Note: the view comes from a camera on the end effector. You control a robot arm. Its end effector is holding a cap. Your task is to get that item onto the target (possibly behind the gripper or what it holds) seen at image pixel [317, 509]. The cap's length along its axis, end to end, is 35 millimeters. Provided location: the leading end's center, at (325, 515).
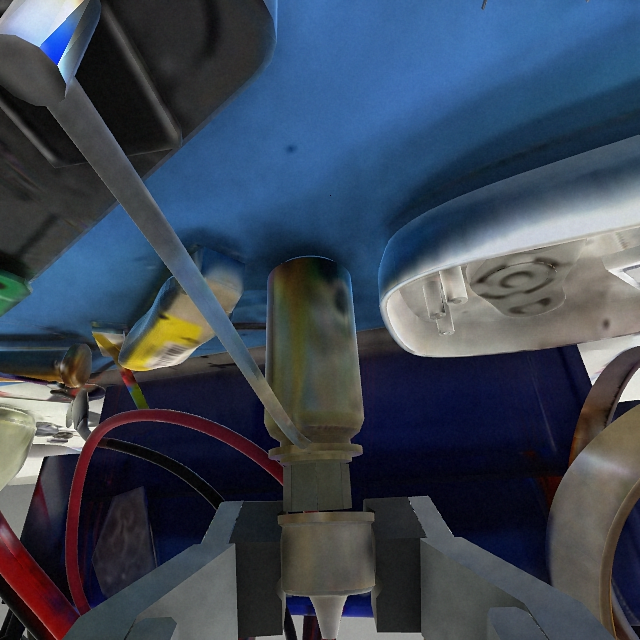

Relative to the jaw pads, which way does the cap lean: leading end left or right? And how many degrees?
0°
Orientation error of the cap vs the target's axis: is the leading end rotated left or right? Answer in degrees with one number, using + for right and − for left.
1
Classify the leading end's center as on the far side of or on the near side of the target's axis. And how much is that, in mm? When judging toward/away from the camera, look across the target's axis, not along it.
Unclear from this view: somewhere between 19.0 mm to the near side and 7.0 mm to the far side. I'd look again from closer, or from another side.
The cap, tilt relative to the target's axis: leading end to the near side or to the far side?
Far side
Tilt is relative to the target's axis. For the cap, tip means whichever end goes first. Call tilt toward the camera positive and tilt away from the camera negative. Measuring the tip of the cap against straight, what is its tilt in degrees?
-5°
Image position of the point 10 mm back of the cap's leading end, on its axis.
(327, 574)
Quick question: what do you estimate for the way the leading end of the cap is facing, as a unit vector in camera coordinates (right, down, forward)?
[-0.03, -0.86, 0.52]
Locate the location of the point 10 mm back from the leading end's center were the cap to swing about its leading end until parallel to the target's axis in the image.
(328, 573)
